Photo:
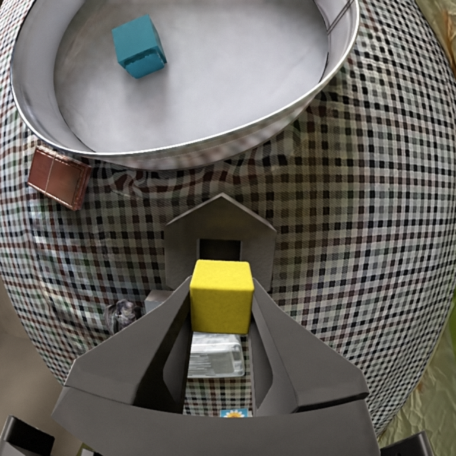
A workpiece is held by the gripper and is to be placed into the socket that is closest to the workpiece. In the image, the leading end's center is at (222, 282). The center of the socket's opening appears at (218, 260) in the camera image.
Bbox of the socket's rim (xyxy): [196, 238, 242, 281]
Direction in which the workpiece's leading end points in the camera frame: [0.01, -0.28, 0.96]
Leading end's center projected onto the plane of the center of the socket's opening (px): (223, 261)
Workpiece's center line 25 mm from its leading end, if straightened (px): (220, 307)
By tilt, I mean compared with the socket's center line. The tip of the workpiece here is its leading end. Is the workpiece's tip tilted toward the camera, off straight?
Yes.
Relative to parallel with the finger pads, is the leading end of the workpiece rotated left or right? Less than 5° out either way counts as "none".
none
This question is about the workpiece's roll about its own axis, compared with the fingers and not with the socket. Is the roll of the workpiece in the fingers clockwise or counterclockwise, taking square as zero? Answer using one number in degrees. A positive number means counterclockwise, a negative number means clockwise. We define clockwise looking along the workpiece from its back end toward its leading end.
-1
